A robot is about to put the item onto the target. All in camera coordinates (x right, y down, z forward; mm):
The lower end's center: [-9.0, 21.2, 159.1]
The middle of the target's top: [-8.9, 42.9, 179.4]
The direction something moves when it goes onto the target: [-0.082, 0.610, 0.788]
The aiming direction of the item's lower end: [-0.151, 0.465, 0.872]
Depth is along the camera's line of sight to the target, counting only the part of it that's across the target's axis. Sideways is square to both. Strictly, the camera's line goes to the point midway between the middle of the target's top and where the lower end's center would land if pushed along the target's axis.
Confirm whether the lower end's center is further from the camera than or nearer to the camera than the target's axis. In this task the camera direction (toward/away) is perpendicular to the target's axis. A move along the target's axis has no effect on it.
Further

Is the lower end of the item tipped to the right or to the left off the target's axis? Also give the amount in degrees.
4 degrees left

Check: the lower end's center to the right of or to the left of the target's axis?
Left

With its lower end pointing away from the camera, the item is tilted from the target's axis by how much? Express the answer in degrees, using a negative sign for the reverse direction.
9
